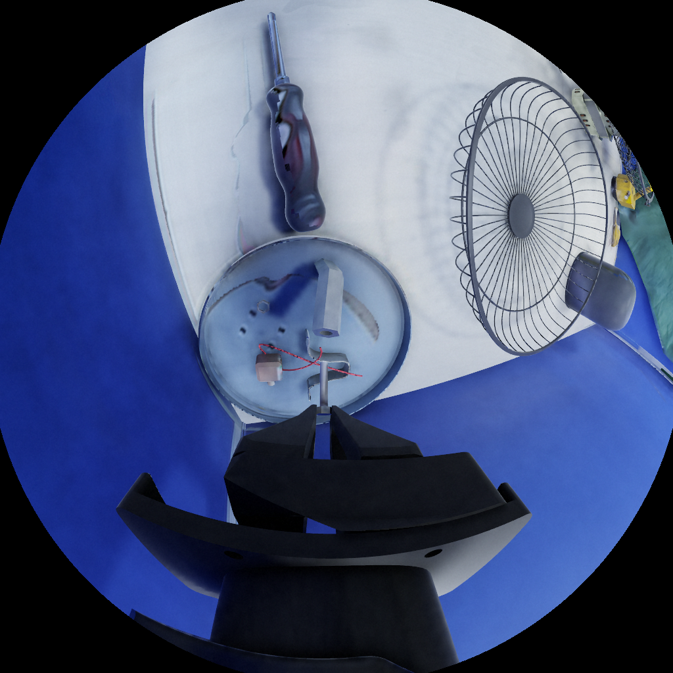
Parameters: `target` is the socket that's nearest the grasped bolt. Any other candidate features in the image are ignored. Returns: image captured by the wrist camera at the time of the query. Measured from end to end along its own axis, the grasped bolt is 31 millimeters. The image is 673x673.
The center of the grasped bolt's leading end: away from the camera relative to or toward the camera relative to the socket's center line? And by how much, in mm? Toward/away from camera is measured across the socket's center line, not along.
Away, 0.2 mm
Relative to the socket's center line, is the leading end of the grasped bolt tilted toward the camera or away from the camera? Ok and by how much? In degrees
Away, 7 degrees
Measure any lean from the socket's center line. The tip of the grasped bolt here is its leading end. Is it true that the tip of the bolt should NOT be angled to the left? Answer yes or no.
yes
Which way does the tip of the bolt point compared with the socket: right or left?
Left
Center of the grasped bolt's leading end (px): [323, 363]
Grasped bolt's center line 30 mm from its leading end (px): [323, 412]
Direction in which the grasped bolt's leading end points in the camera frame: [-0.02, -0.90, 0.44]
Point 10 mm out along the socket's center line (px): [324, 348]
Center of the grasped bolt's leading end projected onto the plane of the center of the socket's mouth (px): [326, 333]
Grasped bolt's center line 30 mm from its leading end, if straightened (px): [319, 413]
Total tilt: 9 degrees
